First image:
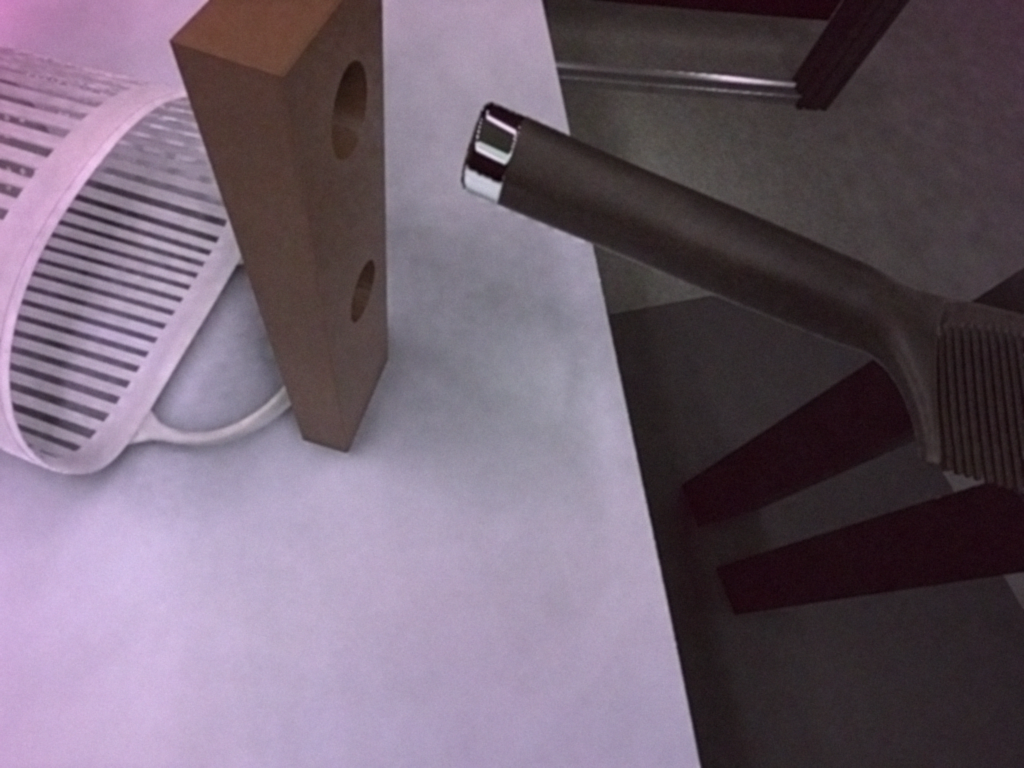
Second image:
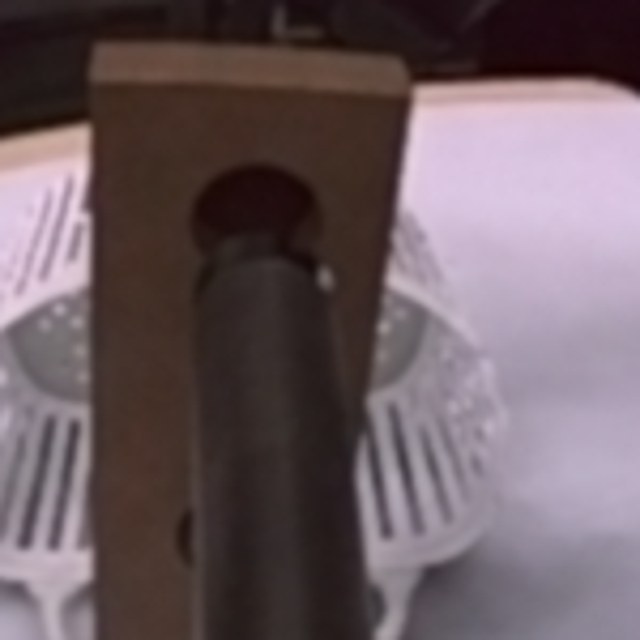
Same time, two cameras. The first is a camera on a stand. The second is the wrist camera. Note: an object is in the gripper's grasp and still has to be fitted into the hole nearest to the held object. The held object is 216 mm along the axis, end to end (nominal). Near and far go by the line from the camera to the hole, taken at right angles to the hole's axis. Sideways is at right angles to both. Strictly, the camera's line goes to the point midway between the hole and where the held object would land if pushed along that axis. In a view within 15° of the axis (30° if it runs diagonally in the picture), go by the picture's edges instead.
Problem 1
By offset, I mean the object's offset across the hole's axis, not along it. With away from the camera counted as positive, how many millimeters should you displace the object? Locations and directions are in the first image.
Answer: 2.0 mm

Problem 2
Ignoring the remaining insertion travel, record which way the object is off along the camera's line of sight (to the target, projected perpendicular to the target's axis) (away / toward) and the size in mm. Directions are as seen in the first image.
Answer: Toward, 2.0 mm

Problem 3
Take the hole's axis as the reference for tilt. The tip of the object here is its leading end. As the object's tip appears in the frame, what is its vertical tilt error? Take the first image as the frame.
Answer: Tip tilted up

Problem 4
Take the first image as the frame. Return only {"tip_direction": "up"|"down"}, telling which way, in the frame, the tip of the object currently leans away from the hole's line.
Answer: {"tip_direction": "up"}

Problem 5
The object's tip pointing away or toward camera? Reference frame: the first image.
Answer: toward

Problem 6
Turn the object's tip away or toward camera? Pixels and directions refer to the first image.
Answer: away

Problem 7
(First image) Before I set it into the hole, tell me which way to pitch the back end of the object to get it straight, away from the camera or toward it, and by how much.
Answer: Toward the camera by 3°

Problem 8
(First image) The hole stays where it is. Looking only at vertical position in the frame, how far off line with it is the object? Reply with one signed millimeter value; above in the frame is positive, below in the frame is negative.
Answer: +1.1 mm

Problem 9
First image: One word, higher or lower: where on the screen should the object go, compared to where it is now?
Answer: lower
